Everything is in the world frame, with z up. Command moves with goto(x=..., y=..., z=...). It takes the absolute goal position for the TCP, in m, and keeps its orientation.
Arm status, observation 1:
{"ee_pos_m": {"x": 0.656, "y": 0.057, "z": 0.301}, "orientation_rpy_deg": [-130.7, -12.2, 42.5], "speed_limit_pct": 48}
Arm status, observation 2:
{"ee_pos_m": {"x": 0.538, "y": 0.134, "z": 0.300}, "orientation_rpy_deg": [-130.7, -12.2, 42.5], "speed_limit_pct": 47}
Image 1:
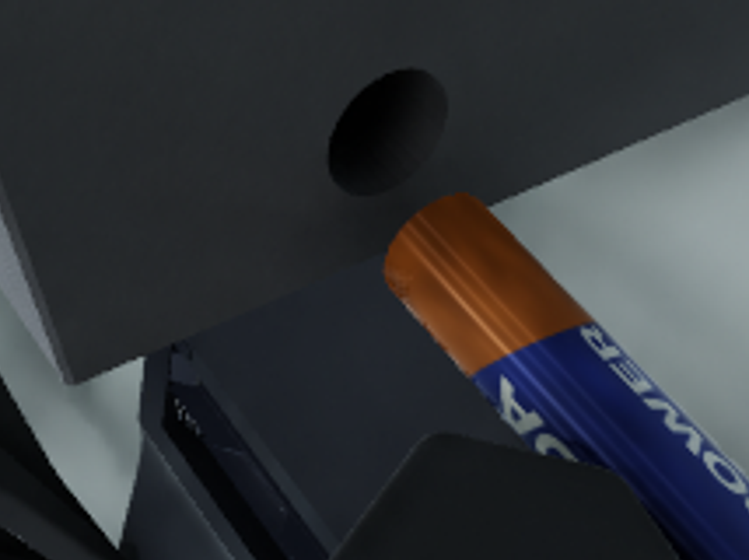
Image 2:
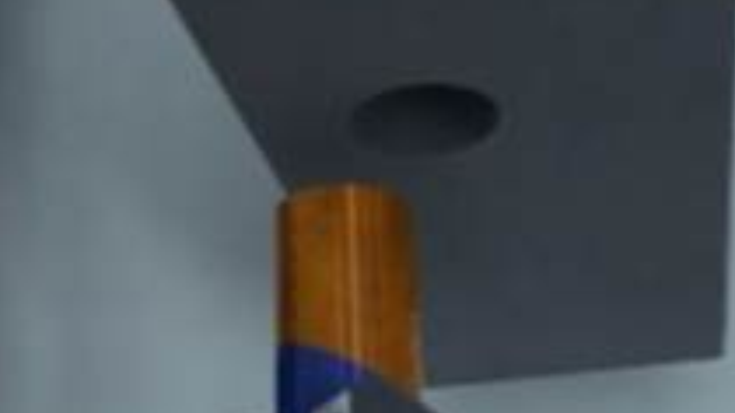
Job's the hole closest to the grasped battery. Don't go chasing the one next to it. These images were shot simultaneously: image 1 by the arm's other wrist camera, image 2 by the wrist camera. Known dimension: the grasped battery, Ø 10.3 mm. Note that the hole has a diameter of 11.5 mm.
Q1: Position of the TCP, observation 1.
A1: {"x": 0.656, "y": 0.057, "z": 0.301}
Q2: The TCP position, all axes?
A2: {"x": 0.538, "y": 0.134, "z": 0.300}
